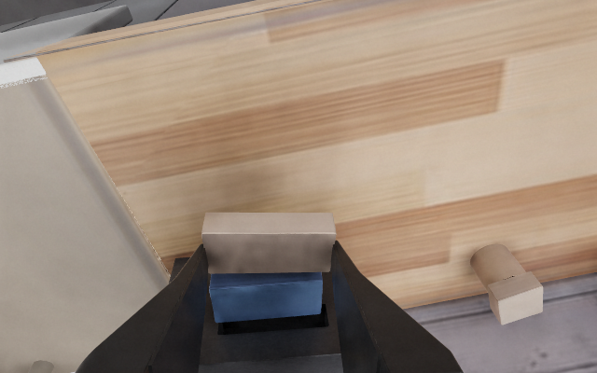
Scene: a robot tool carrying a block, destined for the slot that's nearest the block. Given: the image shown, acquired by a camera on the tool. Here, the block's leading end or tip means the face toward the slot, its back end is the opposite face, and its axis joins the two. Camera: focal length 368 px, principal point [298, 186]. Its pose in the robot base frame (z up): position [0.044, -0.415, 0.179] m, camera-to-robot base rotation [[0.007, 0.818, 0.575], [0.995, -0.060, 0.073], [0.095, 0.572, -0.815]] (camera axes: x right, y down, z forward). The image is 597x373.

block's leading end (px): [269, 262]
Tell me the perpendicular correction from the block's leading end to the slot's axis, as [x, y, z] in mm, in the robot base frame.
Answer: [0.0, -0.3, 3.3]
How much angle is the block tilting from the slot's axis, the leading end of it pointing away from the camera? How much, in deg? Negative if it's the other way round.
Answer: 5
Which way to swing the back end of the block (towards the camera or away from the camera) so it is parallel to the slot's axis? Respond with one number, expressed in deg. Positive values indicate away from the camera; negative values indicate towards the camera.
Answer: 5
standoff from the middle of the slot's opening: 41.4 mm
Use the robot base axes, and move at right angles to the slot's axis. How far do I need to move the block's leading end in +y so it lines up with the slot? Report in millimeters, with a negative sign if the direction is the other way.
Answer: -0.3
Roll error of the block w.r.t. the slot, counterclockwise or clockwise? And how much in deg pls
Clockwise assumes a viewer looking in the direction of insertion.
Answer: 1° clockwise
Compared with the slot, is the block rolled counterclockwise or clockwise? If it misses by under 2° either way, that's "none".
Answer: none
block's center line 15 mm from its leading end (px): [269, 242]
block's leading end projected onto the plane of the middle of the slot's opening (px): [273, 313]
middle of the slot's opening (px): [273, 318]
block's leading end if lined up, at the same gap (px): [269, 267]
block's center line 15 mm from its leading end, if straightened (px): [268, 240]
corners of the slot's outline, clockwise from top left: [219, 311], [325, 303], [329, 326], [217, 335]
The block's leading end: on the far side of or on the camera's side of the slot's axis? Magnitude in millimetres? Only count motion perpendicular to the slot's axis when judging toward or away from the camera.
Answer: 3.3 mm to the far side
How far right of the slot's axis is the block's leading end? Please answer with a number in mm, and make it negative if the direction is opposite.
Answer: 0.4
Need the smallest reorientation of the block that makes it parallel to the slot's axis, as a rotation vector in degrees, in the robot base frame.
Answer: [0, -5, 3]
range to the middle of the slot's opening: 21.8 cm
